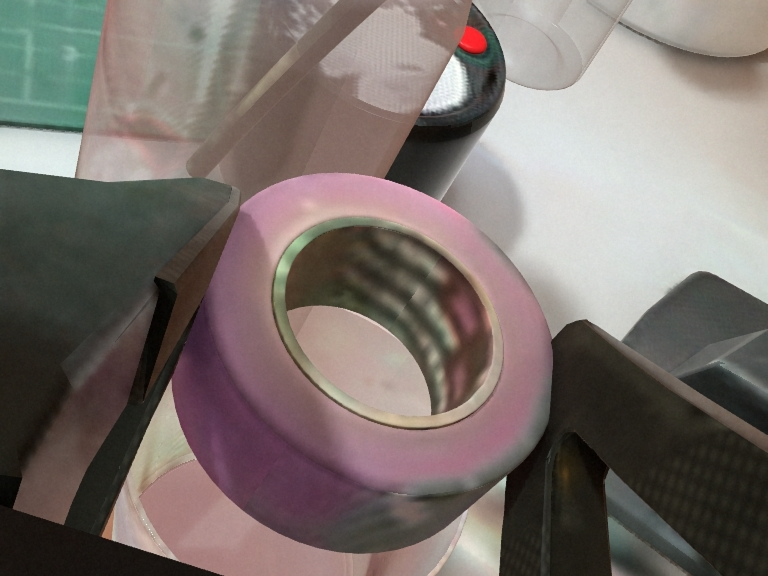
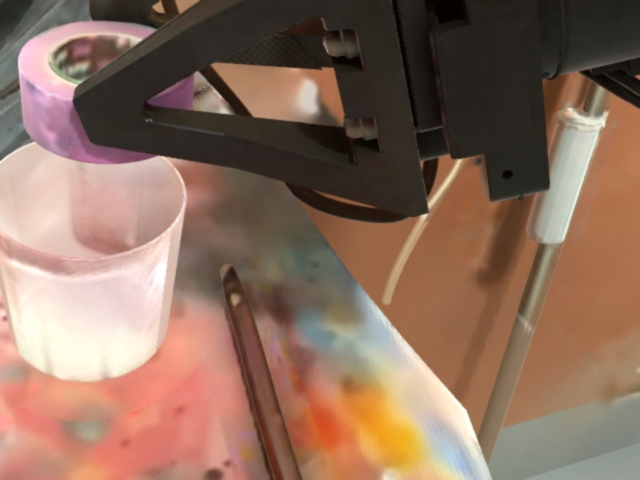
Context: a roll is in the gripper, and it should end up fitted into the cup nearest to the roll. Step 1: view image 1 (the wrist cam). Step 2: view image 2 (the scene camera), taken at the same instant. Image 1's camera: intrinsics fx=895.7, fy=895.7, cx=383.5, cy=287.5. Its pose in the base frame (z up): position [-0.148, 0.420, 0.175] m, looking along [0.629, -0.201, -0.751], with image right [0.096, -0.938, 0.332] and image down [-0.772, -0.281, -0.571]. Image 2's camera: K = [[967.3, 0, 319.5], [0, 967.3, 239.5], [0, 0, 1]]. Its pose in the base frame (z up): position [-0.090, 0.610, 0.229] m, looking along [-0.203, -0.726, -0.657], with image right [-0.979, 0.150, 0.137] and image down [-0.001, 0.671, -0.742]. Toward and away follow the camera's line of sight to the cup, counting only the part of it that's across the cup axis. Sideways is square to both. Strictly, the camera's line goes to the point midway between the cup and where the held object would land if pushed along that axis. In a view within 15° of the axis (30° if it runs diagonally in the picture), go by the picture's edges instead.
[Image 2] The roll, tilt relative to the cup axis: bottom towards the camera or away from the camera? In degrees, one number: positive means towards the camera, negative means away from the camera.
3
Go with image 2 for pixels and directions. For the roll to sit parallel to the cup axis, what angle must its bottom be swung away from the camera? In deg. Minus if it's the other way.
3
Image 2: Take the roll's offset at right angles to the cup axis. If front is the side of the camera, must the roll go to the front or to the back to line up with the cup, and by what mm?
To the back, 2.3 mm.
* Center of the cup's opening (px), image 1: (307, 442)
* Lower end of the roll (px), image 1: (340, 388)
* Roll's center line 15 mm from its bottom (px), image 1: (386, 325)
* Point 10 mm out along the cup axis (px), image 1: (326, 411)
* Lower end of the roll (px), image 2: (109, 117)
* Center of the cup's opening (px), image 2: (86, 191)
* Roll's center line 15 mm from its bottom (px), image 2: (107, 66)
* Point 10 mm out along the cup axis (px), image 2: (85, 163)
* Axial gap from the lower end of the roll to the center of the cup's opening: 26.5 mm
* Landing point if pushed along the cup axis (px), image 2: (109, 197)
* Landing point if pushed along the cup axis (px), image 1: (287, 475)
